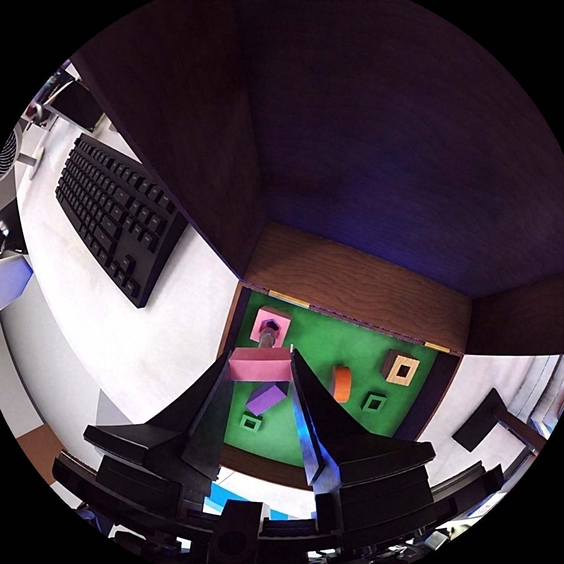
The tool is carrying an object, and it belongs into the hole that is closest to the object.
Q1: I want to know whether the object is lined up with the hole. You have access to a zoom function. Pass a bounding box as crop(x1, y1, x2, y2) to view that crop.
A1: crop(210, 290, 310, 390)
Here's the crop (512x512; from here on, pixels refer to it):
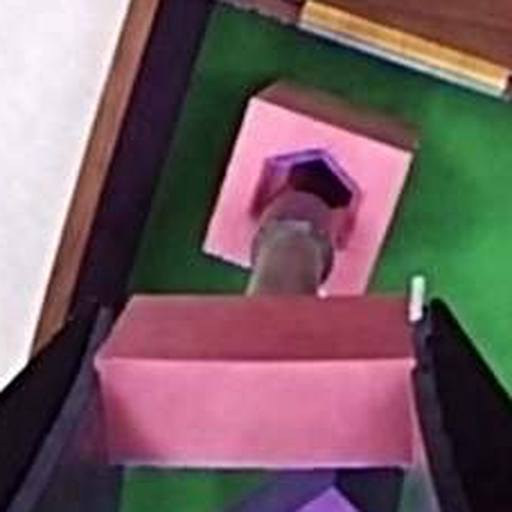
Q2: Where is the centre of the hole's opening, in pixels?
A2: [305, 204]
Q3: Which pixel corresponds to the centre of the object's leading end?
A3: [298, 228]
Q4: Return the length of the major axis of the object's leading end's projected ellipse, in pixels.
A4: 78
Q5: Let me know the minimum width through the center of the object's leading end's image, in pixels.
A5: 73
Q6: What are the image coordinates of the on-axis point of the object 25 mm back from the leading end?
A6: [285, 285]
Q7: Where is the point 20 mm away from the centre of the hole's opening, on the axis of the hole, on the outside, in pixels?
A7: [281, 238]
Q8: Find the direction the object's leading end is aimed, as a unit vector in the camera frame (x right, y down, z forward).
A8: [0.00, -0.05, 1.00]
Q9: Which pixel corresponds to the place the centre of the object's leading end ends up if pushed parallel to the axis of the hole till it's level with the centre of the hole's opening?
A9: [306, 216]
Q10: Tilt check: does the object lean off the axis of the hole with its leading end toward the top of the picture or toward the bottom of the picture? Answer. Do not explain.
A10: up
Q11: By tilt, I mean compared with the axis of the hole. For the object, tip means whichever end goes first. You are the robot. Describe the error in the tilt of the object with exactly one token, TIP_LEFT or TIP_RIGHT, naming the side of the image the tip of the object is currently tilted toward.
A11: TIP_LEFT
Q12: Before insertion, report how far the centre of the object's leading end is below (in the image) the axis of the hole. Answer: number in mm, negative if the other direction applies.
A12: +2
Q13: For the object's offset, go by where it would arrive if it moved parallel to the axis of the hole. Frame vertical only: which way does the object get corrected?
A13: Toward the top
